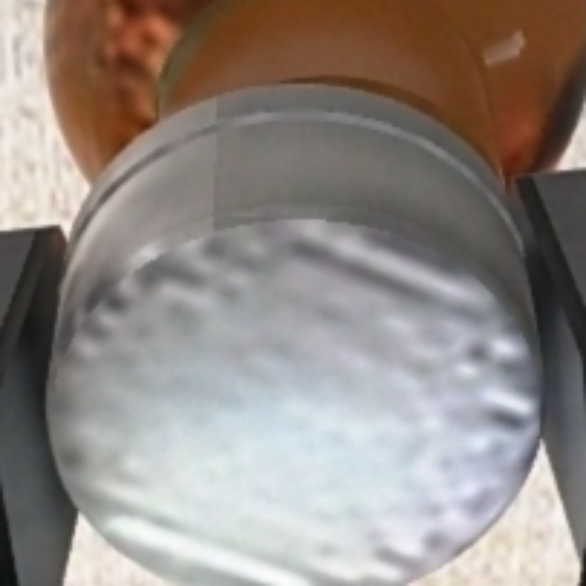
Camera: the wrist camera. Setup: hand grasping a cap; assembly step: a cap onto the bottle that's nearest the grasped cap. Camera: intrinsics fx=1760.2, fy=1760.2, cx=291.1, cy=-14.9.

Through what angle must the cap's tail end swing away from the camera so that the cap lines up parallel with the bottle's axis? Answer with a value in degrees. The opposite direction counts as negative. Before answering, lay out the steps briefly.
If it were straight, the cap would be seen about 32° from end-on
It's seen about 35° from end-on
Its tail end leans 35 - 32 = 3° away from the camera, so its leading end points towards the camera
So: -3
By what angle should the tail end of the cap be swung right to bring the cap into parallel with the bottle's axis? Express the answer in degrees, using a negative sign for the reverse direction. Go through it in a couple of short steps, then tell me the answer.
Leading end at (295, 284)
10 mm back along its center line: (299, 355)
If it were straight, that would be at (299, 348)
The difference has a component of 0.5 px left
At about 12.07 px/mm, that's 0.5 / 12.07 = 0.0 mm
Its tail end leans asin(0.0 / 10) = 0° that way
So: 0
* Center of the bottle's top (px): (326, 245)
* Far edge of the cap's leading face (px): (310, 465)
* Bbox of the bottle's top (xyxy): [139, 75, 513, 401]
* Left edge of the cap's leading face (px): (64, 301)
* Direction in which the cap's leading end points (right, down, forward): [-0.03, -0.43, 0.90]
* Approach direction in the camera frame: [-0.03, -0.37, 0.93]
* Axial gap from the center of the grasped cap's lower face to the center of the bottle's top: 6.1 mm
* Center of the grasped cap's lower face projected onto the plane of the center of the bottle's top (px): (293, 249)
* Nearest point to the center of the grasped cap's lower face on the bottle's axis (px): (330, 280)
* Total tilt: 4°
